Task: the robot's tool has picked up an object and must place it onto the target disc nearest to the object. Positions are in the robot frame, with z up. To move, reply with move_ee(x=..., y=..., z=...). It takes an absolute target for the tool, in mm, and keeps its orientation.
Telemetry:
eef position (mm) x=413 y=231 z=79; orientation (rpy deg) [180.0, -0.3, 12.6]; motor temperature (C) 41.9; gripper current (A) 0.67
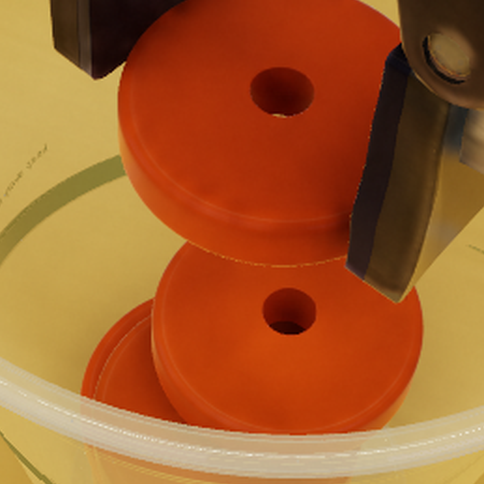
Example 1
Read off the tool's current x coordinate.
413
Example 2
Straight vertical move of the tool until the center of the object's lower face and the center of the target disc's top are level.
move_ee(x=413, y=231, z=44)
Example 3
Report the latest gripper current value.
0.67 A
